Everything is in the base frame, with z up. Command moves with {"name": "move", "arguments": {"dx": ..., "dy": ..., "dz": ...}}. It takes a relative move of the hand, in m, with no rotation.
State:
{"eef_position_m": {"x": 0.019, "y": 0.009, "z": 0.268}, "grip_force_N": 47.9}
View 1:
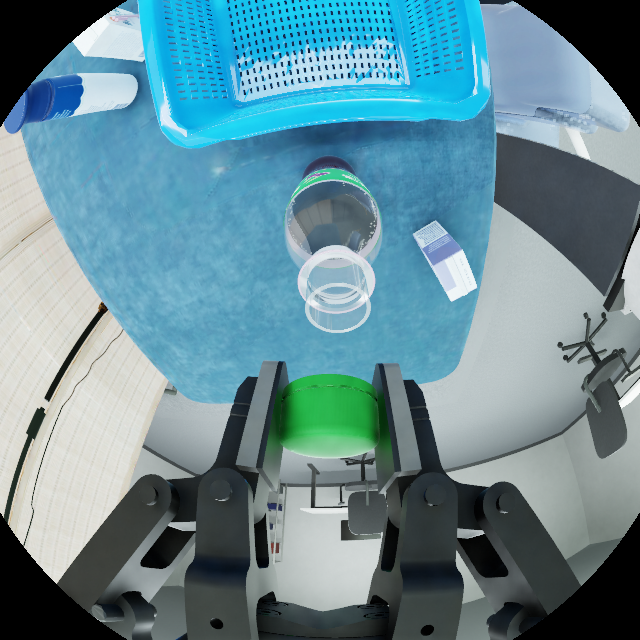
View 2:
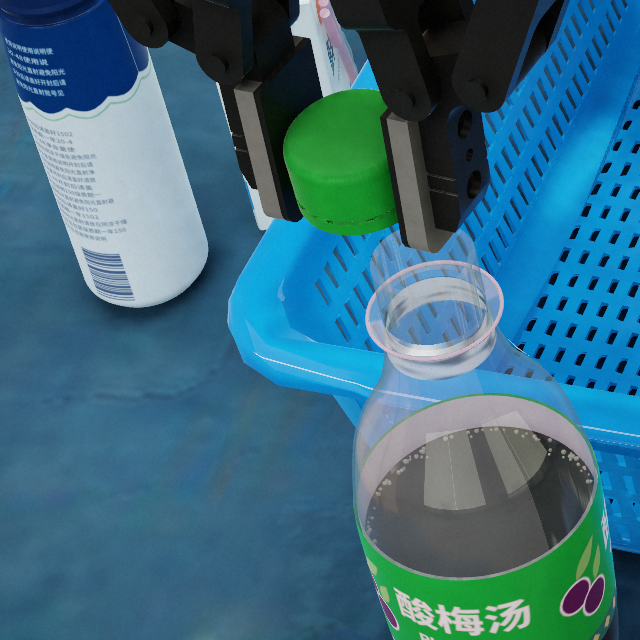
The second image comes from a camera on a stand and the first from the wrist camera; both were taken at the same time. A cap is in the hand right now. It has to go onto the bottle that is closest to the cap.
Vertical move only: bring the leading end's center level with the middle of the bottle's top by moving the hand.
{"name": "move", "arguments": {"dx": 0.000, "dy": 0.000, "dz": -0.031}}
